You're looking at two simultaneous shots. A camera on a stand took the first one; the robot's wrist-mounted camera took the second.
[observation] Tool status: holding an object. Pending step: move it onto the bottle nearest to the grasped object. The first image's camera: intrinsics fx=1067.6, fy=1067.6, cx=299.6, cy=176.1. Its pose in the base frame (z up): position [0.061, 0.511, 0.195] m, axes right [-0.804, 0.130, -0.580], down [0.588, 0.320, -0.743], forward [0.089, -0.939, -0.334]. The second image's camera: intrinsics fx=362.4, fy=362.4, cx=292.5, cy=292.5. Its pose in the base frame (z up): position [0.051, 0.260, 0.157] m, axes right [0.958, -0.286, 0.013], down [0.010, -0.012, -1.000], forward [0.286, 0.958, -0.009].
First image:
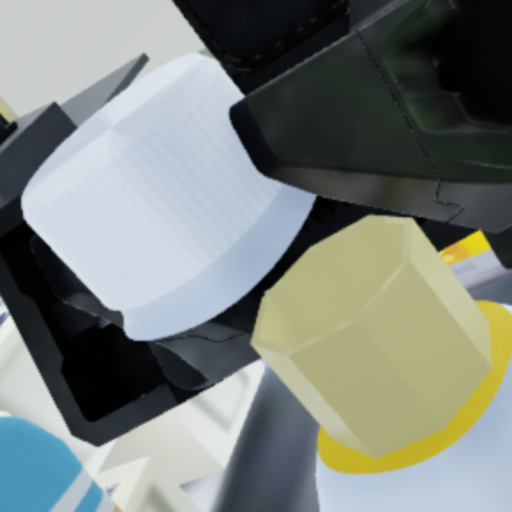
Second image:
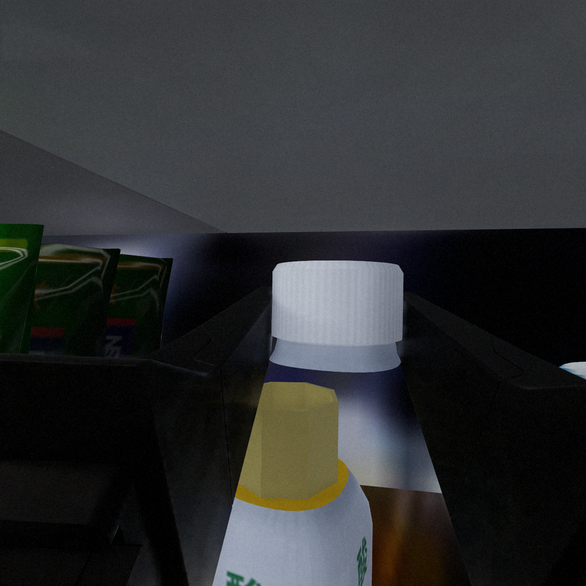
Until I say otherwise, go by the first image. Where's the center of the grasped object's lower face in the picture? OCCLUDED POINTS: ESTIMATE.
(219, 253)

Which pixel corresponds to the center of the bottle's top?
(330, 281)

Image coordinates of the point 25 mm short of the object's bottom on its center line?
(117, 134)

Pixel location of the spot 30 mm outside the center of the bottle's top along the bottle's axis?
(211, 133)

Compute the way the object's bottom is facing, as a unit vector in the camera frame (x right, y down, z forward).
[0.59, 0.73, 0.34]

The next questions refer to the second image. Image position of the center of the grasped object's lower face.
(335, 358)

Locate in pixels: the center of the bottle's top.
(287, 394)

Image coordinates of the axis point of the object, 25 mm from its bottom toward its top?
(336, 270)

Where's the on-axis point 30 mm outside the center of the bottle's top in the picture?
(288, 293)

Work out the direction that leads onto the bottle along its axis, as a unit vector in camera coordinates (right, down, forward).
[-0.01, 1.00, 0.01]

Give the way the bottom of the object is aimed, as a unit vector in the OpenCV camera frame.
[-0.02, 1.00, 0.00]

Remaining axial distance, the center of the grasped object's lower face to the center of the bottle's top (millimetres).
11.7 mm

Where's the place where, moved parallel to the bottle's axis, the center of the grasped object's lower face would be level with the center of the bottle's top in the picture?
(334, 398)

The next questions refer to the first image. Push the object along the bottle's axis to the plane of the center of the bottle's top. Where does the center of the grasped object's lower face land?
(263, 305)

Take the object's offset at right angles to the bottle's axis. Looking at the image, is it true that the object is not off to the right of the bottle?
Yes

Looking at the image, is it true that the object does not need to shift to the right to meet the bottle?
No

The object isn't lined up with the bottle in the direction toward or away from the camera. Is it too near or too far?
Too far

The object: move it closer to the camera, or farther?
Closer
